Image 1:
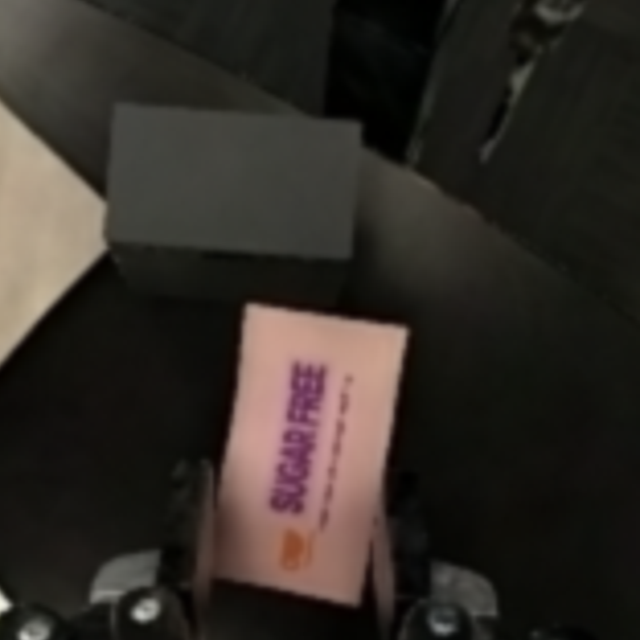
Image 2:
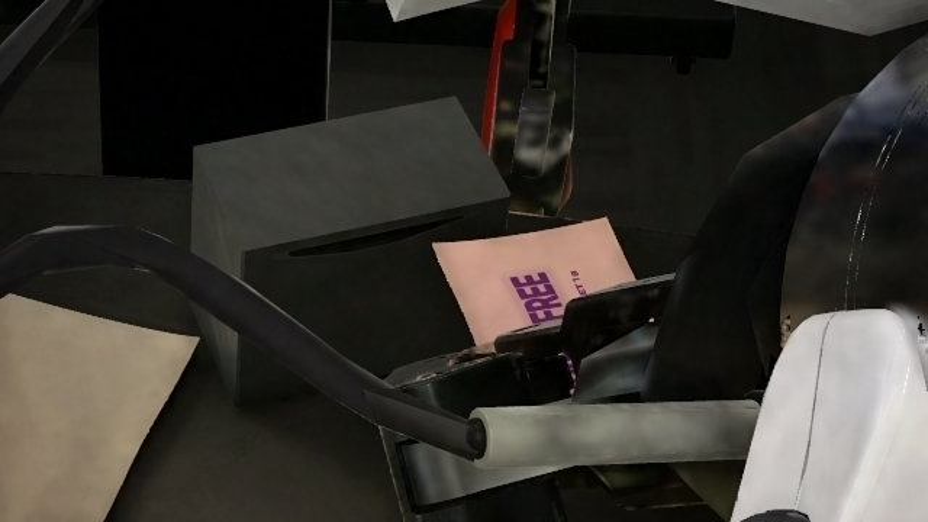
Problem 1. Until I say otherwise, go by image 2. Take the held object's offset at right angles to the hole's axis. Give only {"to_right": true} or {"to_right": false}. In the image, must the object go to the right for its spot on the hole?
{"to_right": false}
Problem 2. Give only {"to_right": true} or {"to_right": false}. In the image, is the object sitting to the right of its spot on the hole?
{"to_right": true}
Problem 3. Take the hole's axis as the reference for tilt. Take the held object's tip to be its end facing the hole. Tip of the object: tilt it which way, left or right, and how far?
4° to the left
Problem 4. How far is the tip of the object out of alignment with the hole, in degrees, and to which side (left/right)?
4 degrees, right
